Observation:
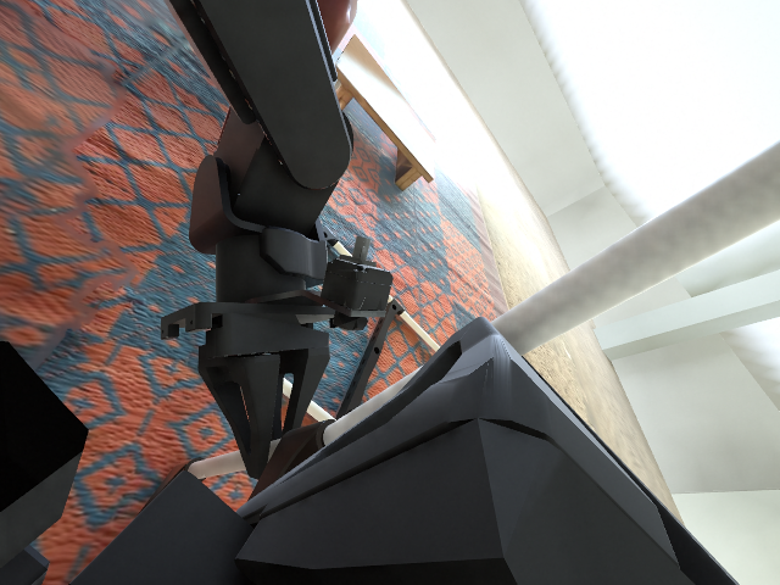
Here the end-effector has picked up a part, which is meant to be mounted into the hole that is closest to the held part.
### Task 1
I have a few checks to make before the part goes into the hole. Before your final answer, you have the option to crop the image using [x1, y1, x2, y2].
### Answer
[260, 390, 390, 520]
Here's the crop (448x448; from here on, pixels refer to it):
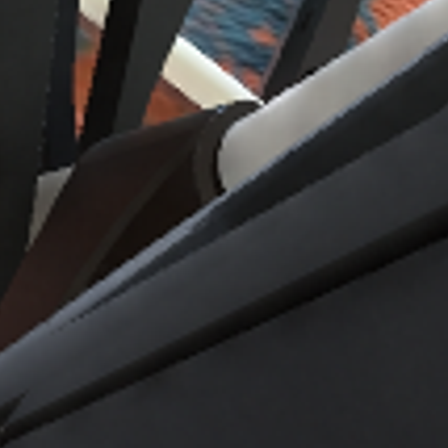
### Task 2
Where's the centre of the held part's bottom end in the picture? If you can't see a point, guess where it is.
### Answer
[259, 164]
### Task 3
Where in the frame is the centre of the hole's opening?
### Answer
[248, 168]
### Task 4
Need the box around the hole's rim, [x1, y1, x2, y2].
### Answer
[211, 119, 283, 218]
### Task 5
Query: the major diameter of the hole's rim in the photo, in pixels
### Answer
99 px
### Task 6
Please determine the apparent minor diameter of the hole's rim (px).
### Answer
73 px
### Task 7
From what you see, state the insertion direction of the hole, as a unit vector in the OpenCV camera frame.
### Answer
[-0.73, 0.41, 0.55]
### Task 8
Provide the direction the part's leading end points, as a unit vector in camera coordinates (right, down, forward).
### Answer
[-0.61, 0.56, 0.56]
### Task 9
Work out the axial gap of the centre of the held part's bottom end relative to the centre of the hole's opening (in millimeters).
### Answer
3 mm
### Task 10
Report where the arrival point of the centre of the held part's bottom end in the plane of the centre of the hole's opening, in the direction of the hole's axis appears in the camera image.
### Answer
[247, 166]
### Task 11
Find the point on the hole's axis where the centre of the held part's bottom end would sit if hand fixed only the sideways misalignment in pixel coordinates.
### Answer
[259, 165]
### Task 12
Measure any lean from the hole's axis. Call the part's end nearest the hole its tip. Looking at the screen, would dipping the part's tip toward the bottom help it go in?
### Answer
No
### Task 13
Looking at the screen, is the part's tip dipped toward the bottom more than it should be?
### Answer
Yes
